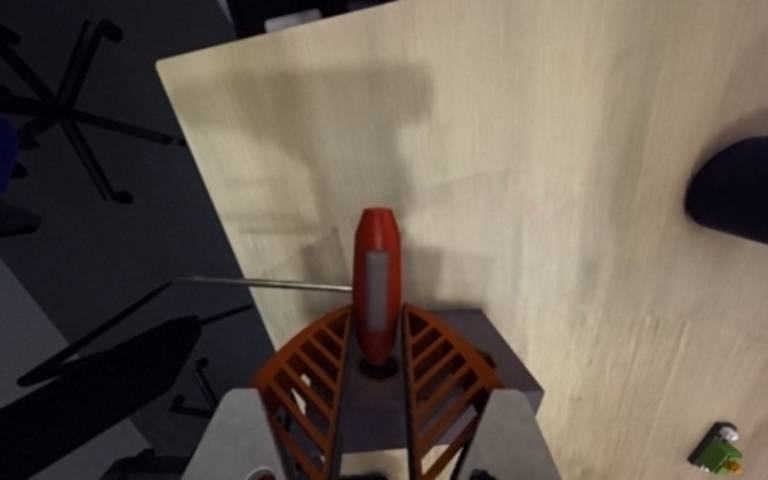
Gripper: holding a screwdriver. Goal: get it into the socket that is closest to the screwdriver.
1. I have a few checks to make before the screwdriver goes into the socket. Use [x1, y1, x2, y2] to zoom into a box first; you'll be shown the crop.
[260, 200, 540, 480]
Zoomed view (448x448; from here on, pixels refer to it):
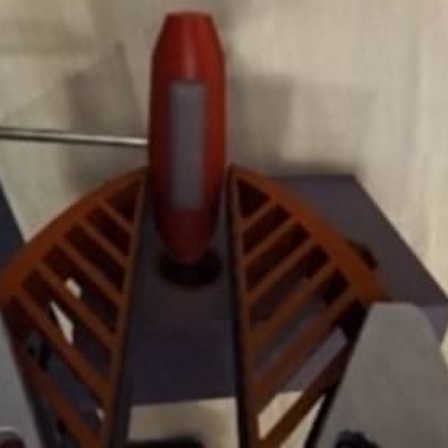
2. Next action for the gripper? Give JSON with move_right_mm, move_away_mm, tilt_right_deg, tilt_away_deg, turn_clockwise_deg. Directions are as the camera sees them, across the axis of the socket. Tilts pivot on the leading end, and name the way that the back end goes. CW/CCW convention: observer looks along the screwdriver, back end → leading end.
{"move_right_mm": 1.6, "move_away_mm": 8.7, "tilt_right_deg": 1, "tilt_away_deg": -1, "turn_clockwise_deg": 0}
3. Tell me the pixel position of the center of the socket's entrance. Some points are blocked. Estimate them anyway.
(189, 265)
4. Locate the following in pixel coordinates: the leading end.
(185, 255)
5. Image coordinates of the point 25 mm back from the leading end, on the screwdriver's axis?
(186, 195)
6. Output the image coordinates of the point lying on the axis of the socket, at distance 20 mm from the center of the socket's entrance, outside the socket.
(191, 223)
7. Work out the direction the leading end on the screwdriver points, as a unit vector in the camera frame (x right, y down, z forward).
[-0.02, 0.95, 0.32]
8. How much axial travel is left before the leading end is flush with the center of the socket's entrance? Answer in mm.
14.0 mm
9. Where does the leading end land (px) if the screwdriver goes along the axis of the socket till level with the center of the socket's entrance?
(184, 285)
